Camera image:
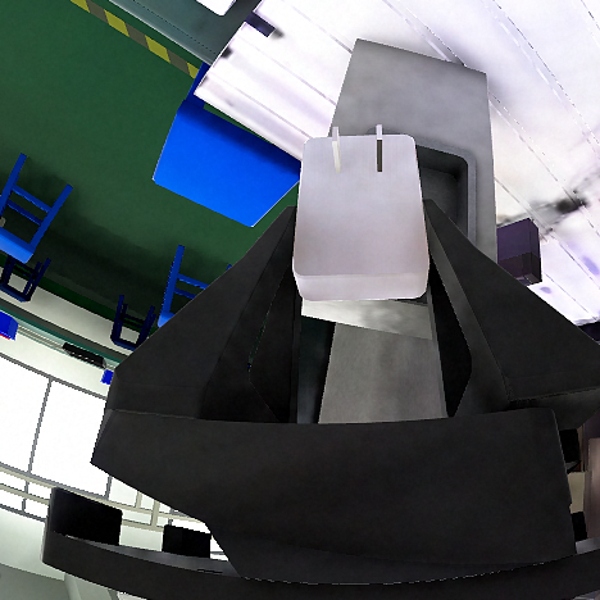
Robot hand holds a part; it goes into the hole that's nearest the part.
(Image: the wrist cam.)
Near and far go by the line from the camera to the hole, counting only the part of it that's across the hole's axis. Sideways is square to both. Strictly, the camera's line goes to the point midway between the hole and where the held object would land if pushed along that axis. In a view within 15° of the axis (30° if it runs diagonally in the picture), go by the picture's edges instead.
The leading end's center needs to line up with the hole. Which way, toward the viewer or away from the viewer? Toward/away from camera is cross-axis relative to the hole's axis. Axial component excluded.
away
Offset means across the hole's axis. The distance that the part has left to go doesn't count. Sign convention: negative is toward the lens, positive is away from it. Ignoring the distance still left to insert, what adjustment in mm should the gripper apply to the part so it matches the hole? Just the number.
26.0
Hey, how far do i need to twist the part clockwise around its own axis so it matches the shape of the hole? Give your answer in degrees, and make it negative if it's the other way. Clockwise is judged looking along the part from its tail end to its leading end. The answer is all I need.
9
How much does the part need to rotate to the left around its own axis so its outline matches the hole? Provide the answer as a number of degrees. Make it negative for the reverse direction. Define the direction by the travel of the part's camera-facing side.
9
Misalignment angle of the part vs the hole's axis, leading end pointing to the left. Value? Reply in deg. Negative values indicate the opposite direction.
-13
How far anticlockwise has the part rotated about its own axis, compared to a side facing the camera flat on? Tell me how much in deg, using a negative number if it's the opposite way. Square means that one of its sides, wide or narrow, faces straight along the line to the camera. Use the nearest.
-2
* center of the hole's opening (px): (417, 201)
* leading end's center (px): (361, 224)
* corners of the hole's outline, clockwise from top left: (374, 134), (468, 158), (466, 280), (351, 257)
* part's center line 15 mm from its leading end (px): (359, 194)
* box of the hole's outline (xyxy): [351, 134, 468, 280]
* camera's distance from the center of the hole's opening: 15.9 cm
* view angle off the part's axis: 35°
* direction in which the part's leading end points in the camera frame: [0.02, 0.53, 0.85]
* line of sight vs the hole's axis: 38°
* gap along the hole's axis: 10.7 mm
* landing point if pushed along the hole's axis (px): (356, 239)
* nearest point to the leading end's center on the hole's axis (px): (425, 185)
